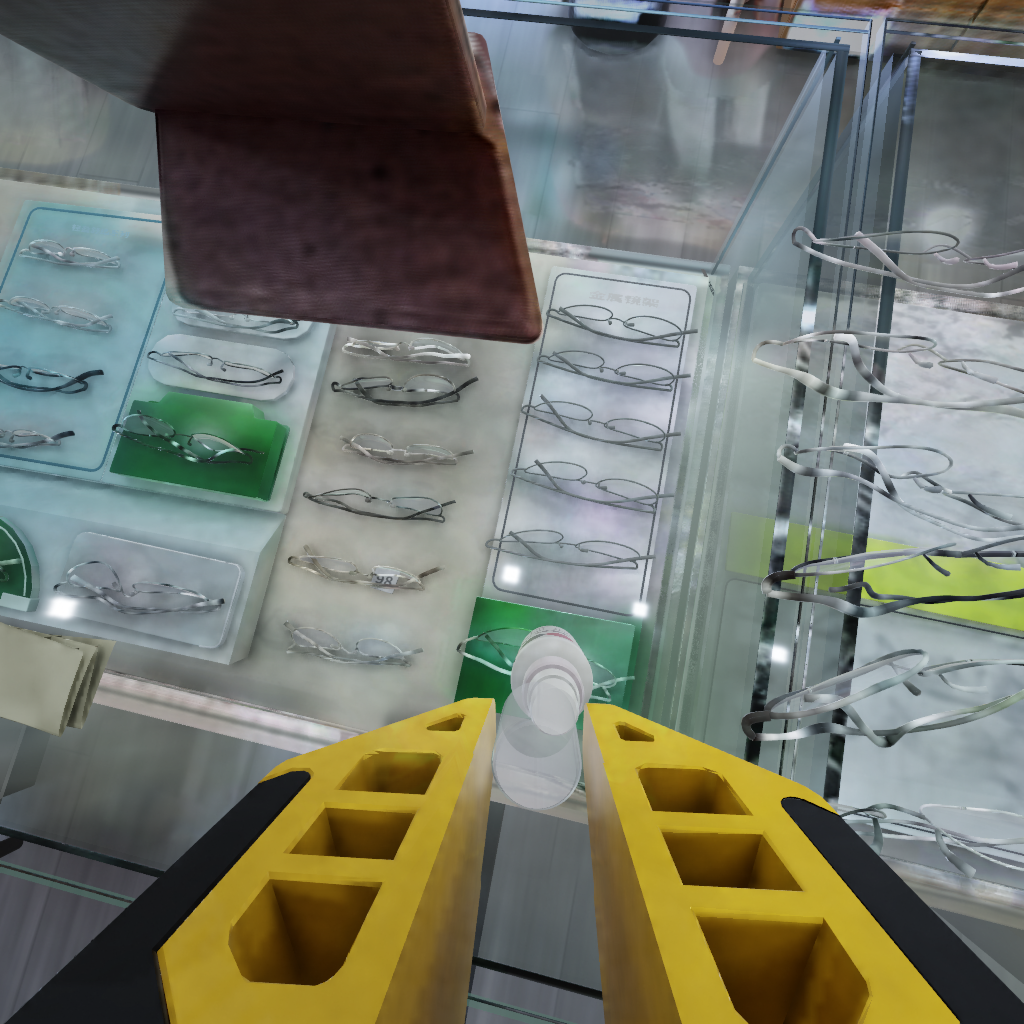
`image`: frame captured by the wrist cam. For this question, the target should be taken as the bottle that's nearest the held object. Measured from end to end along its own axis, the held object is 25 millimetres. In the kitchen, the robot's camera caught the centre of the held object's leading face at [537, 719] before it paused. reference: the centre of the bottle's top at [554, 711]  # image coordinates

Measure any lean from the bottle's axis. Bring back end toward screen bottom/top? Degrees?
Toward screen top, 4°

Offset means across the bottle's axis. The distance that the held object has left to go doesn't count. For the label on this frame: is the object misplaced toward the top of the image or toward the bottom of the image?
Top

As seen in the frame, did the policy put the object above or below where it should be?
Above

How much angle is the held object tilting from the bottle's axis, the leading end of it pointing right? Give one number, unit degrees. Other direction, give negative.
0

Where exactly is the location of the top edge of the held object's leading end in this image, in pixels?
[537, 681]

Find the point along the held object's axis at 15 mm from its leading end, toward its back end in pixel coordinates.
[536, 744]

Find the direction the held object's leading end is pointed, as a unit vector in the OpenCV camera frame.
[0.06, 0.09, 0.99]

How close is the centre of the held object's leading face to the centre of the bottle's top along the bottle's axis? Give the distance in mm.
Can't tell exactly from nearly end-on: roughly 10 to 25 mm. A side view would help.

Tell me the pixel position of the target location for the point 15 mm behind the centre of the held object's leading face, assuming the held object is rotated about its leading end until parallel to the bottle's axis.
[536, 739]

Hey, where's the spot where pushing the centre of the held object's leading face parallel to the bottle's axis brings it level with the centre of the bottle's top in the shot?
[538, 701]
